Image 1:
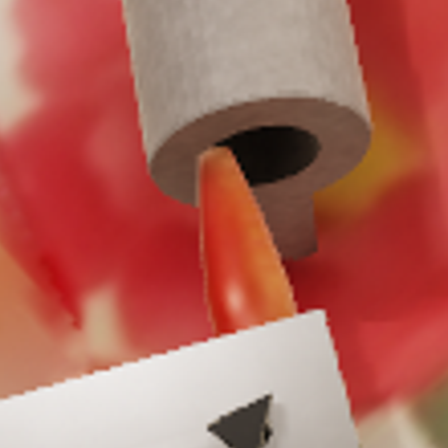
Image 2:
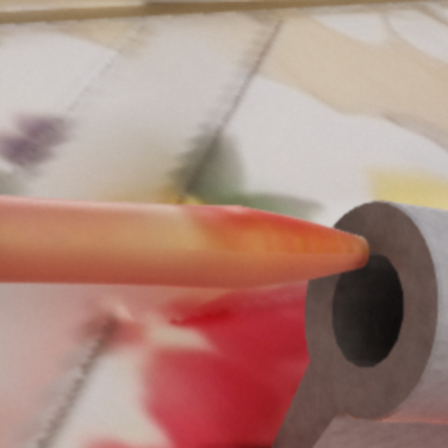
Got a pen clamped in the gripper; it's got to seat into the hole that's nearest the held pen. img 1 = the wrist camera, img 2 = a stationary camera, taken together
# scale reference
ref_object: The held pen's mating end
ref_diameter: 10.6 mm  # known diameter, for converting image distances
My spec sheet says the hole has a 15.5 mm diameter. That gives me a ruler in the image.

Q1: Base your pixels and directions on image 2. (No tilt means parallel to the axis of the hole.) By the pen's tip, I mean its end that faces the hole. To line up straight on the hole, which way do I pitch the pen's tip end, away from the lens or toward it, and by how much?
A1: Toward the lens, 2°

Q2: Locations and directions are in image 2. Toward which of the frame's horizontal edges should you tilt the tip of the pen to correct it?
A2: Toward the bottom edge

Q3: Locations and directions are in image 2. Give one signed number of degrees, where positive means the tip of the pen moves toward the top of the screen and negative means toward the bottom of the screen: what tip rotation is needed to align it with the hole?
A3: -4

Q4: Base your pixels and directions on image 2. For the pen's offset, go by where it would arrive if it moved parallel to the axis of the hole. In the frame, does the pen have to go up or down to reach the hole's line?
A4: It has to go down in the frame.

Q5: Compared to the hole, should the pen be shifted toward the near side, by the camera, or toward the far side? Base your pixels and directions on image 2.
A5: Toward the near side, 1.1 mm.

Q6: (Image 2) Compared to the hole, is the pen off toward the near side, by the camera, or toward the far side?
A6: Toward the far side, 1.1 mm.
